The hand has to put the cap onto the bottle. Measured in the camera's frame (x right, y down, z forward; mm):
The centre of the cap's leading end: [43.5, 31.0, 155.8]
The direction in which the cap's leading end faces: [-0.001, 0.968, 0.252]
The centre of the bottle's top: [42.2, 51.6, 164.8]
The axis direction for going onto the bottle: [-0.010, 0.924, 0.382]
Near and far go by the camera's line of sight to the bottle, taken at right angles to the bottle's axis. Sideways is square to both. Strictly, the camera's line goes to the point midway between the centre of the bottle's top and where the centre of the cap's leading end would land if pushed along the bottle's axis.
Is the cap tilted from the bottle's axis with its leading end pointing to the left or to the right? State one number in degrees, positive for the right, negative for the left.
3
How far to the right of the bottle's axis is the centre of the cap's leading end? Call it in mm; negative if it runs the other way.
1
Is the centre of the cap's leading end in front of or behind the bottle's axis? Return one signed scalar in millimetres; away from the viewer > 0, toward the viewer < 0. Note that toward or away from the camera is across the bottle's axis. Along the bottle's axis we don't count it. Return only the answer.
0
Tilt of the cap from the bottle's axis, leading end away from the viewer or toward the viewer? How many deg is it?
7 degrees toward
